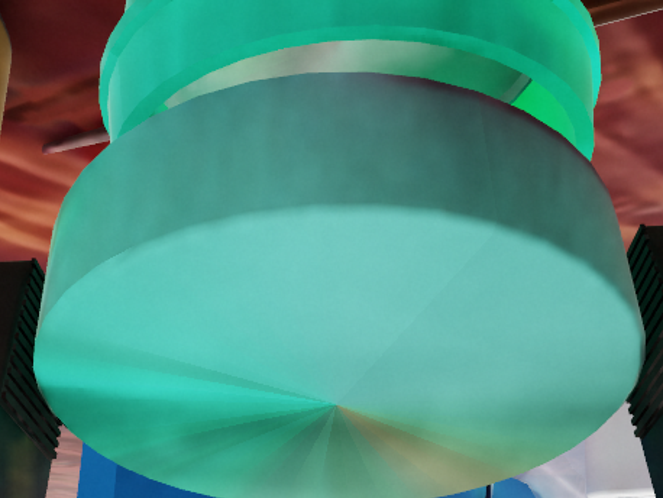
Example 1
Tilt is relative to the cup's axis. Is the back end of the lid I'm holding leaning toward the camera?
Yes.

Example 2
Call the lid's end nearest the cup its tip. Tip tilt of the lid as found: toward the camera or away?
As found, the tip is tilted 13° away from the camera.

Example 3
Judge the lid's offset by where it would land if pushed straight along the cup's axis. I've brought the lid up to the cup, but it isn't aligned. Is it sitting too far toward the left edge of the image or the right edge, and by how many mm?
The left edge, 2.6 mm

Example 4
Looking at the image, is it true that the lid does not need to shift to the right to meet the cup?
No
